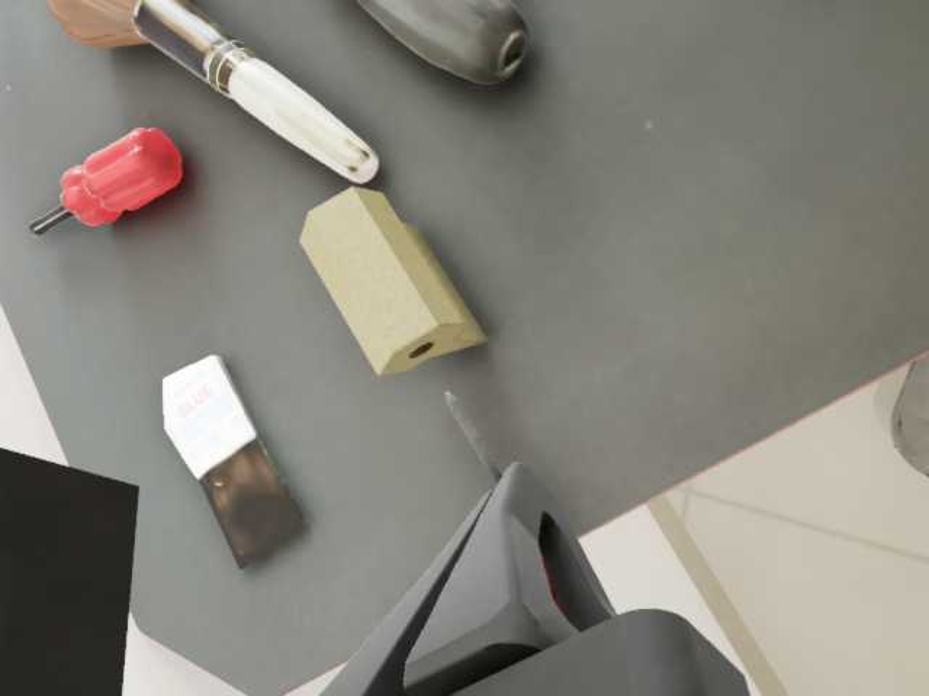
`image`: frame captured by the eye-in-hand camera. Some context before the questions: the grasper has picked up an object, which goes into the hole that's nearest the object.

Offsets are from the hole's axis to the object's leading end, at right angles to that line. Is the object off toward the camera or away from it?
toward
